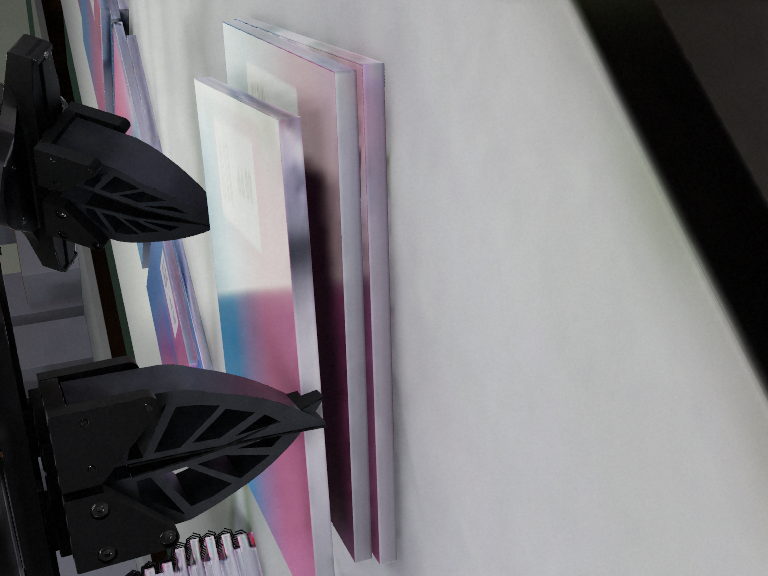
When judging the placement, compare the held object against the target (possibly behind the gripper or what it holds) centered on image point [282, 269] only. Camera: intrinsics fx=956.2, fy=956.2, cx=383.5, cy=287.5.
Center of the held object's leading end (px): (268, 327)
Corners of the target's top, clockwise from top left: (221, 20), (335, 71), (355, 564), (252, 386)
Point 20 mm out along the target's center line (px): (238, 276)
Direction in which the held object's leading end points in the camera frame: [0.93, -0.15, 0.32]
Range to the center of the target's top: 42.1 cm
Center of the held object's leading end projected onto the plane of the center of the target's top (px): (298, 321)
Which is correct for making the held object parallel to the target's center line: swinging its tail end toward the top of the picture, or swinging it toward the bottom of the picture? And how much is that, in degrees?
0°
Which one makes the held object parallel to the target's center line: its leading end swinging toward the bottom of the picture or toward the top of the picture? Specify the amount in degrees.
0°
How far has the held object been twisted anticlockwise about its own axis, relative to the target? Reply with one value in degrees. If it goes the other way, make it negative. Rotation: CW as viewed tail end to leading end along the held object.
4
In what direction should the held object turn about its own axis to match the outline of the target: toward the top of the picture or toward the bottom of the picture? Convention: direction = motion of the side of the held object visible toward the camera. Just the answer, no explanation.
Down
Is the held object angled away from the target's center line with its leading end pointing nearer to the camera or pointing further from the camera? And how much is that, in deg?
Nearer, 1°
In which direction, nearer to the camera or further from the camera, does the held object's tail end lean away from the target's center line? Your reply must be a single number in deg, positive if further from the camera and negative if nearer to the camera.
1
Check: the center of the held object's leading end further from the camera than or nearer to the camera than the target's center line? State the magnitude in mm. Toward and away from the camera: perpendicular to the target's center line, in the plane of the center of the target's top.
Nearer, 12.3 mm
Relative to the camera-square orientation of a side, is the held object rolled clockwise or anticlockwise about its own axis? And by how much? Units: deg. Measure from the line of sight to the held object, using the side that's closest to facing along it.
Clockwise, 21°
